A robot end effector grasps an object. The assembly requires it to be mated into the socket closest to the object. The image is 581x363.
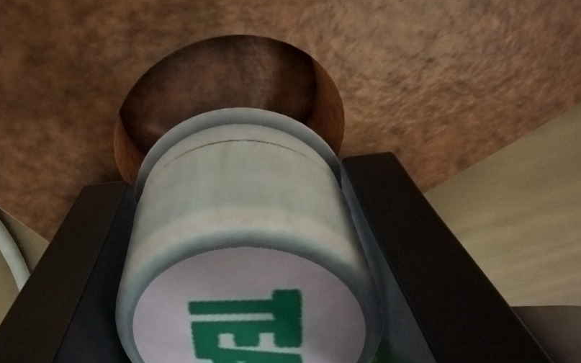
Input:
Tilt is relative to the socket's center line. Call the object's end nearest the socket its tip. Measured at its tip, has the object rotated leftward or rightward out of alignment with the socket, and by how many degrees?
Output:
Rightward, 7°

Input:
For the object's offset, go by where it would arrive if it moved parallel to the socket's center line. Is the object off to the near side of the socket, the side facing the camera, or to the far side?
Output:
far

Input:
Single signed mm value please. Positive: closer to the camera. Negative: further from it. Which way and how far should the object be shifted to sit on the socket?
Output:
5.6

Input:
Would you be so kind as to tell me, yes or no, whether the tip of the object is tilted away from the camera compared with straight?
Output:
Yes

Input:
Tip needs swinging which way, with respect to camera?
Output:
Toward the camera.
